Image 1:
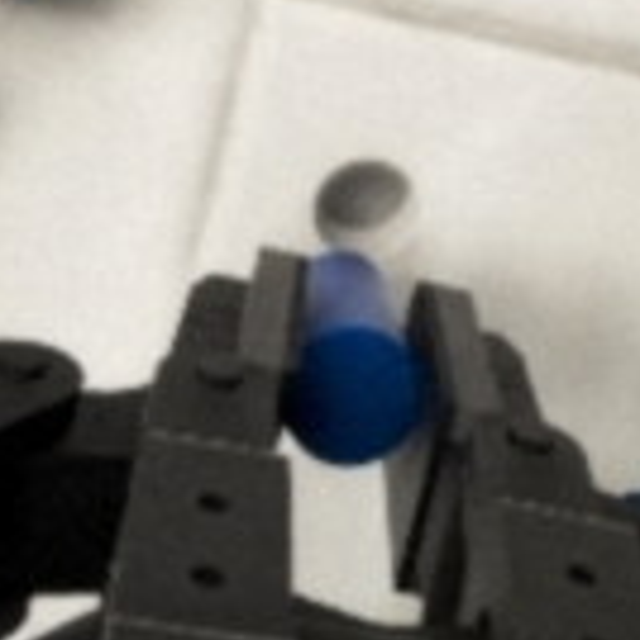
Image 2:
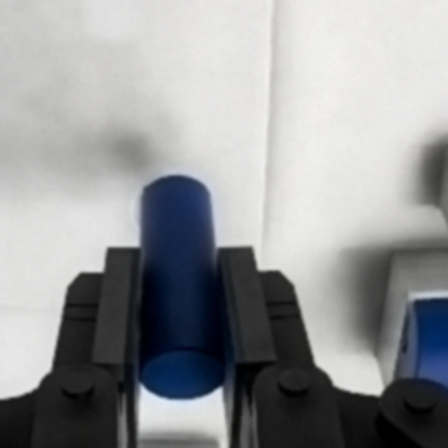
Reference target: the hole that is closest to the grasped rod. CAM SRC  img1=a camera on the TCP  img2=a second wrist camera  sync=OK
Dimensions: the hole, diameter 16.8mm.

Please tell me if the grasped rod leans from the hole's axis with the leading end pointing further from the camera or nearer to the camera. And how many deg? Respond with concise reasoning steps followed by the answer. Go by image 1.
Leading end at (338, 303)
30 mm back along its center line: (345, 354)
If it were straight, that would be at (349, 398)
The difference has a component of 42.2 px nearer to the camera
At about 7.2 px/mm, that's 42.2 / 7.2 = 5.9 mm
Its tail end leans asin(5.9 / 30) = 11° that way, so its leading end points further from the camera
So: 11° further

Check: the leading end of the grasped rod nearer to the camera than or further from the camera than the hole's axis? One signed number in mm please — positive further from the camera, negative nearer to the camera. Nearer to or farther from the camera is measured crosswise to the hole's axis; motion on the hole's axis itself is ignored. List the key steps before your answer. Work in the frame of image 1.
Image 1: leading end at (338, 303), hole at (366, 210)
Image 2: leading end at (175, 201), hole at (166, 211)
Let g be the gap along the axis, d the offset away from image 1's camera, and s the offset to the right in image 1
s ≈ -6.6 mm
In image 1 it looks 12.6 mm out along the axis: 0.35 g + 0.94 d + 0.04 s = 12.6
In image 2 it looks -2.4 mm out along the axis: 0.51 g - 0.76 d + 0.4 s = -2.4
Solving: g = 13.4 mm, d = 8.7 mm
So: 8.7

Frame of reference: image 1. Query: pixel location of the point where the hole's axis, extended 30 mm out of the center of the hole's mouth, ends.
(381, 284)

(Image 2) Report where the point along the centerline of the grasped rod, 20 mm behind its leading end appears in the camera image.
(178, 263)

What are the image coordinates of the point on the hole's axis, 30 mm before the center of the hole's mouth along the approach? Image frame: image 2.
(159, 281)

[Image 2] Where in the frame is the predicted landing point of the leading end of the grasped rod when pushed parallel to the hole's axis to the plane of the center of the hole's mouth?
(177, 173)

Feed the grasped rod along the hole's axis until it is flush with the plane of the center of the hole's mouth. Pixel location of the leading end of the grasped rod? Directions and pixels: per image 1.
(333, 268)

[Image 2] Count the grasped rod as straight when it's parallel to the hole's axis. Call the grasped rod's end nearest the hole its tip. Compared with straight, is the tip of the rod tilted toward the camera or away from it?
The tip is tilted 10° toward the camera.

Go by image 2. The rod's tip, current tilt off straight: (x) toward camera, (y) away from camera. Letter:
x

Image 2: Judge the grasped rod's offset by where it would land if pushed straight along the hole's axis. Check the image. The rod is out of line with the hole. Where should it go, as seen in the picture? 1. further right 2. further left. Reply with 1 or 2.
2

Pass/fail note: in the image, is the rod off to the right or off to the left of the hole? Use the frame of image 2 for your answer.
Off to the right
